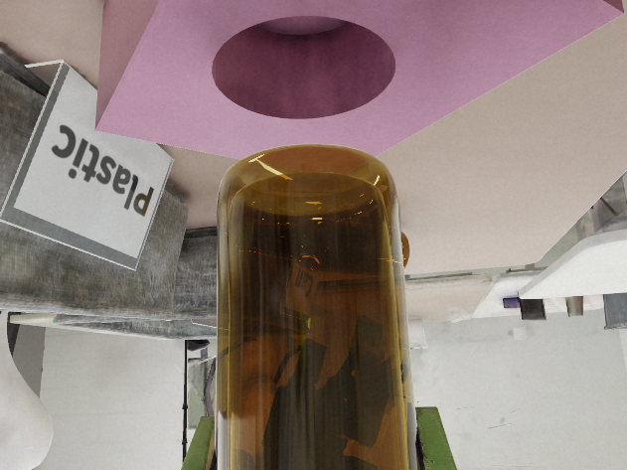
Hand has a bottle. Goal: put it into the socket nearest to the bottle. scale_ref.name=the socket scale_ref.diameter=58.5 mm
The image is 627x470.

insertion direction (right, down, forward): [-0.05, -0.97, 0.25]

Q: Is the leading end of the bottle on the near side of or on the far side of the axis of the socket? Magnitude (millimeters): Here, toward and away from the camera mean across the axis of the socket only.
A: near side, 2 mm

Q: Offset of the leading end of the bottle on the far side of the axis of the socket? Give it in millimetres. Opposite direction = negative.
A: -2
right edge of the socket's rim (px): (394, 72)
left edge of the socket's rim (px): (213, 79)
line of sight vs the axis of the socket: 58 degrees

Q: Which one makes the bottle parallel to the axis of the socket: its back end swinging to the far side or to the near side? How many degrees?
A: 0 degrees
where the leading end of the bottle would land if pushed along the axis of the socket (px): (302, 71)
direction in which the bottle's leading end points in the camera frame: [-0.04, -0.96, 0.26]
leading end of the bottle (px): (307, 174)

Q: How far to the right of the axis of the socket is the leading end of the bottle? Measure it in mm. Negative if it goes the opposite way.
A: 0
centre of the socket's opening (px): (304, 76)
